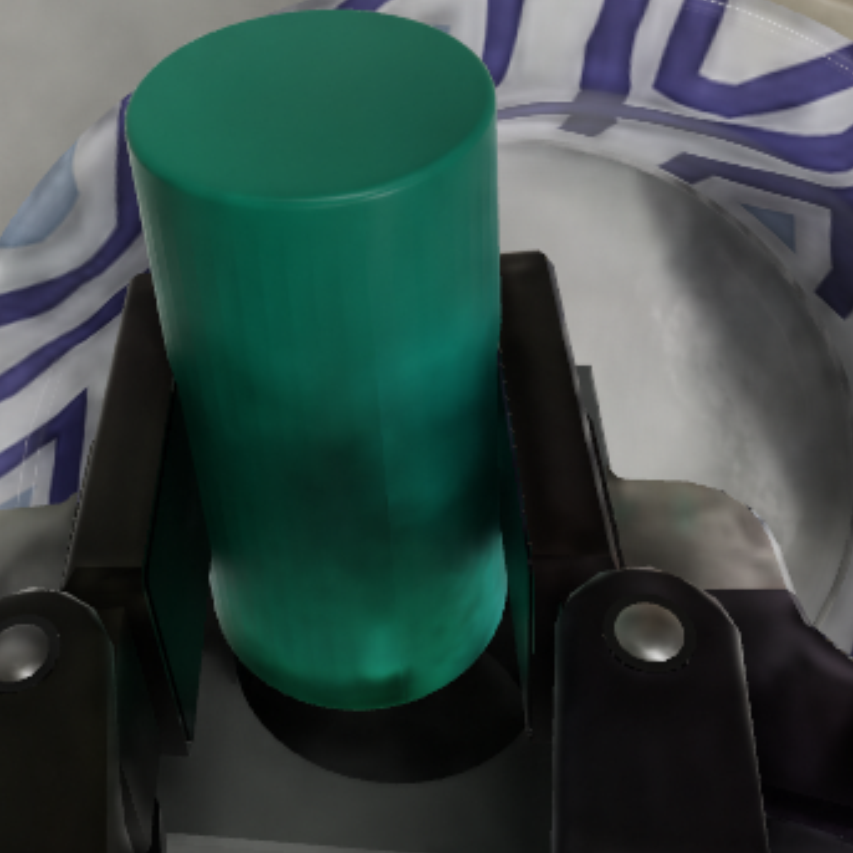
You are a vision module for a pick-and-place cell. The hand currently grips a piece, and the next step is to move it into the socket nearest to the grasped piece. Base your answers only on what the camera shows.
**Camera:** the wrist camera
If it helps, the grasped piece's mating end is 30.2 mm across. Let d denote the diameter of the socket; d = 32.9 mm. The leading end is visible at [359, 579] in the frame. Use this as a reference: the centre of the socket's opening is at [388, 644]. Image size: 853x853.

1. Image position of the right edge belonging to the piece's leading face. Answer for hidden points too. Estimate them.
[506, 580]

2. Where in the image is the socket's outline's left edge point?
[234, 636]

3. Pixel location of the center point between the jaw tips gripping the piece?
[344, 333]

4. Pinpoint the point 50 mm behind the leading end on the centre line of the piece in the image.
[322, 183]

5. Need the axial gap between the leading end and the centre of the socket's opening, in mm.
10 mm

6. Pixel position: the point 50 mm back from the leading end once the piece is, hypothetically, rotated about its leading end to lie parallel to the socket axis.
[364, 150]

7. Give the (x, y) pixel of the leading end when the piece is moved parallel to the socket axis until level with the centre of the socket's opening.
[358, 647]

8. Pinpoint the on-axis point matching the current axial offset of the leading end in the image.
[390, 576]

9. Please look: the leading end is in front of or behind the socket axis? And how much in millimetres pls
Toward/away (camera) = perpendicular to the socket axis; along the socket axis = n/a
In front, 1 mm

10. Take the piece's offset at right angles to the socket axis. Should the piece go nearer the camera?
No

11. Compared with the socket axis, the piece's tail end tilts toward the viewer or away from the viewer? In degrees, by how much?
Toward, 6 deg
